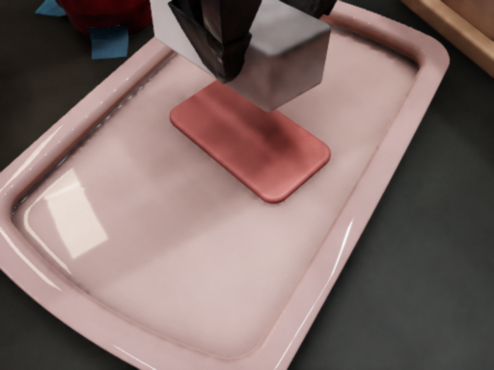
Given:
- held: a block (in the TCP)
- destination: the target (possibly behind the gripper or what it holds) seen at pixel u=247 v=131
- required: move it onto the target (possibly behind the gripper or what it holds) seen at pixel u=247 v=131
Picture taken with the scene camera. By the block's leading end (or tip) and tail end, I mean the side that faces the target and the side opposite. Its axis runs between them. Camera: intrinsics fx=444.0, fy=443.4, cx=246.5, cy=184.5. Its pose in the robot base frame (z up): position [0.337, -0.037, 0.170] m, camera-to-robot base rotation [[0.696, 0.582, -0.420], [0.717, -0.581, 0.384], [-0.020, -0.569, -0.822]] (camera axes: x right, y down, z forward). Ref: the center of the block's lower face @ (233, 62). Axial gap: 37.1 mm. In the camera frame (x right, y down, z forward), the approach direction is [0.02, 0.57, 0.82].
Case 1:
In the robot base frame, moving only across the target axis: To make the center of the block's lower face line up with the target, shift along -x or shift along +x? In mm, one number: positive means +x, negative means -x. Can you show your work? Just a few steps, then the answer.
Move right ≈ 4.7 mm, along [0.67, 0.74, 0.00]
Move to the far side ≈ -6.1 mm, along [-0.74, 0.67, 0.00]
x: 4.7 × 0.67 + -6.1 × -0.74 = 7.7 mm
Answer: 7.7
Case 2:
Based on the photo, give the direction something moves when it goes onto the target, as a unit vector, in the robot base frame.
[0.00, 0.00, -1.00]
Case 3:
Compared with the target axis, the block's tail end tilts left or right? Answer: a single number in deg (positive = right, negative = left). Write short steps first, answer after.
Leading end at (233, 62)
10 mm back along its center line: (233, 40)
If it were straight, that would be at (232, 42)
The difference has a component of 1.2 px right
At about 2.48 px/mm, that's 1.2 / 2.48 = 0.5 mm
Its tail end leans asin(0.5 / 10) = 3° that way, so its leading end points left
Answer: 3
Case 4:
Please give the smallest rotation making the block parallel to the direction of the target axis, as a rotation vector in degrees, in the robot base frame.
[8, 4, 0]
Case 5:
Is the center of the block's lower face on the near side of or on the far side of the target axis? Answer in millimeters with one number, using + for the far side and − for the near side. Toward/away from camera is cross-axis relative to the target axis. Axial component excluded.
6.1
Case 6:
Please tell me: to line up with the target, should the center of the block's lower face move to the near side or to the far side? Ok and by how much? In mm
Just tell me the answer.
near side, 6.1 mm
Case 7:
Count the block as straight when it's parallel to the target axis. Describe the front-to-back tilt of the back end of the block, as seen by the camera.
Leaning away from the camera
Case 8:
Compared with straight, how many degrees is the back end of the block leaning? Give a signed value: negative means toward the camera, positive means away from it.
+8°
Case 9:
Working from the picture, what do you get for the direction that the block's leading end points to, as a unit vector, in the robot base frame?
[0.07, -0.13, -0.99]
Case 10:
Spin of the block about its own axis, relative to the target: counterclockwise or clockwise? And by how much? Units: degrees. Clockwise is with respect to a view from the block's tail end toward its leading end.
clockwise, 1 degree
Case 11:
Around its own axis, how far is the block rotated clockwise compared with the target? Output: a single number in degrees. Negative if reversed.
1
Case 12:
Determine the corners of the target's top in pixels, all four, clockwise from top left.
(162, 113), (225, 71), (338, 150), (274, 206)
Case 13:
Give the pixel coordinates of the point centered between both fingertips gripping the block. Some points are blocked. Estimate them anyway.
(258, 58)
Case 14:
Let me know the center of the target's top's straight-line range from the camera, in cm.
21.5 cm
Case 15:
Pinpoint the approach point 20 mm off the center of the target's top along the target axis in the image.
(246, 101)
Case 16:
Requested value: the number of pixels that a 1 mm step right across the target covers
2.1
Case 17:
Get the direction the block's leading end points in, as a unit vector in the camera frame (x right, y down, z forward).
[-0.02, 0.68, 0.73]
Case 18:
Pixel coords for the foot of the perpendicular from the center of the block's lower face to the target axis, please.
(245, 71)
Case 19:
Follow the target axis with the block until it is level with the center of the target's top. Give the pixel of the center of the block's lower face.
(237, 122)
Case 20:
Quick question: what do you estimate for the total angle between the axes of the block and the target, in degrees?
9 degrees
